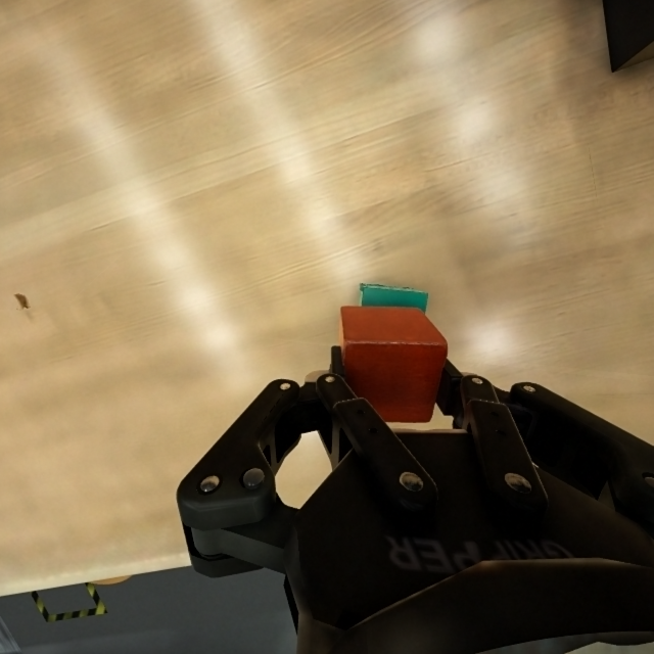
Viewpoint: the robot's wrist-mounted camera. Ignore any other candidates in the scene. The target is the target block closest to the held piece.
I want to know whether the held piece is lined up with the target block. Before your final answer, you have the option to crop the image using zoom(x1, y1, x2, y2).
zoom(300, 250, 480, 430)
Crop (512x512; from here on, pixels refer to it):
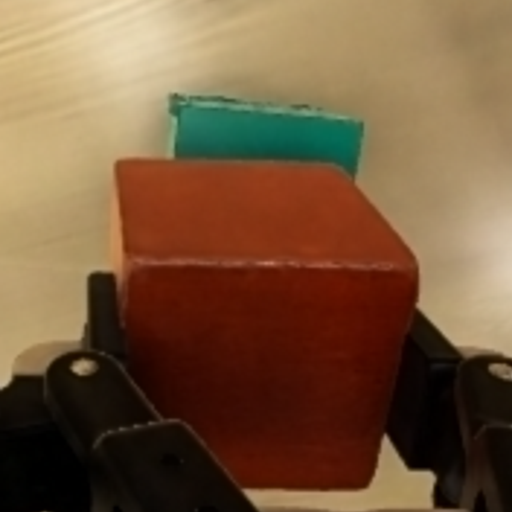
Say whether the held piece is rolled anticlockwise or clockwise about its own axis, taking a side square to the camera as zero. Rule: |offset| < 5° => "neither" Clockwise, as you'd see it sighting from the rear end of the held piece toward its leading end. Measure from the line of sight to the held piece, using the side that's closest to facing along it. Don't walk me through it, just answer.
clockwise
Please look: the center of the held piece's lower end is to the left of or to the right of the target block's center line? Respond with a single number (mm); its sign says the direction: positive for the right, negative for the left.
-10
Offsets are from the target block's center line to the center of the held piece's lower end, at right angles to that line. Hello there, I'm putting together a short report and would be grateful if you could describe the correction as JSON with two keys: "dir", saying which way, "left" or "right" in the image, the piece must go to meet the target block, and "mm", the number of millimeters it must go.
{"dir": "right", "mm": 10}
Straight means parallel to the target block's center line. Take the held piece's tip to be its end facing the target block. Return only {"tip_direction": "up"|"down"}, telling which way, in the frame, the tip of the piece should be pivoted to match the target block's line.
{"tip_direction": "down"}
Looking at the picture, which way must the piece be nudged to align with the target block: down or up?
Up
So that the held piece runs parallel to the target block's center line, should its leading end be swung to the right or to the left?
right
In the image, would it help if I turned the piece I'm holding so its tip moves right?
Yes
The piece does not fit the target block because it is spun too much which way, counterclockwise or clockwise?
counterclockwise
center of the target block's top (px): (256, 203)
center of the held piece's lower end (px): (214, 257)
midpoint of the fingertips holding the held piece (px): (229, 307)
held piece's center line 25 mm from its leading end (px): (234, 312)
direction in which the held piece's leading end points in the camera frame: [0.00, -0.42, 0.91]
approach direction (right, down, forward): [0.08, -0.18, 0.98]
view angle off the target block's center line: 12.5°
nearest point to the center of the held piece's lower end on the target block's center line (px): (261, 208)
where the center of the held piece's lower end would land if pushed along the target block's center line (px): (211, 249)
